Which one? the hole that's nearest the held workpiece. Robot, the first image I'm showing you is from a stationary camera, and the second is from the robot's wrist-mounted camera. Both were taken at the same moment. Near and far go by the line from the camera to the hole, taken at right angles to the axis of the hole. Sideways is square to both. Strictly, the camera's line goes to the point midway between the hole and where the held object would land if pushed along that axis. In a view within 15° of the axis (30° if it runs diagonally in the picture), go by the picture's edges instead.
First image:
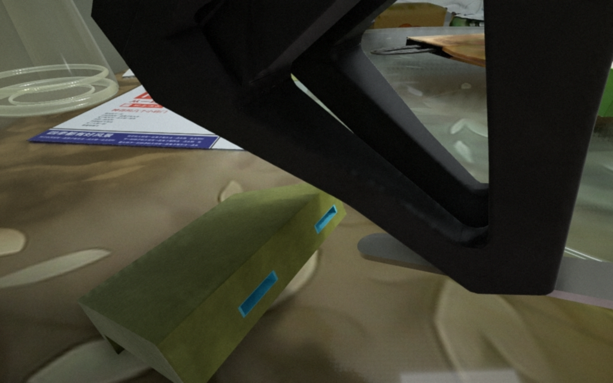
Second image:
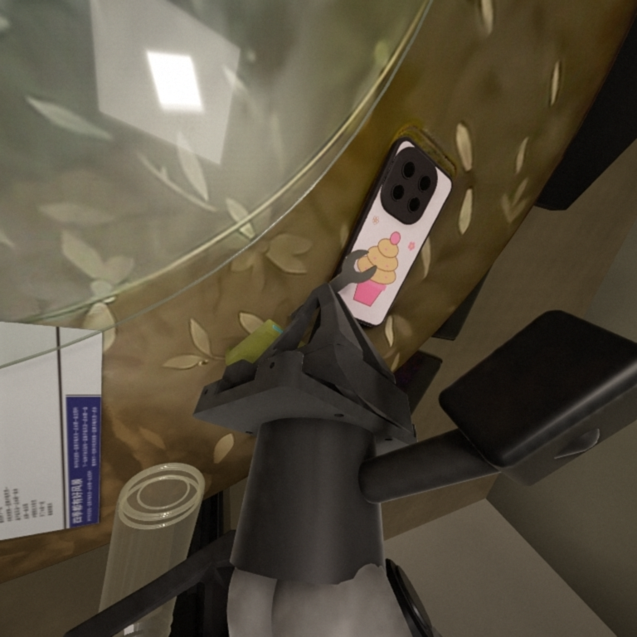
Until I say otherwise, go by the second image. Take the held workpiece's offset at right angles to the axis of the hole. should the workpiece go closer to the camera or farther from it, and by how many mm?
closer to the camera, 7.7 mm
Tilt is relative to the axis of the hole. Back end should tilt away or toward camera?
toward
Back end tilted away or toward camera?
away
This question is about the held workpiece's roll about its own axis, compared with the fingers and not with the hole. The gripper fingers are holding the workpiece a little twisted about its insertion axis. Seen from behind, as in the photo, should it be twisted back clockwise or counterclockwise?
Counterclockwise
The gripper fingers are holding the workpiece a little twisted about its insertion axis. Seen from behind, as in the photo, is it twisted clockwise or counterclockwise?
Clockwise
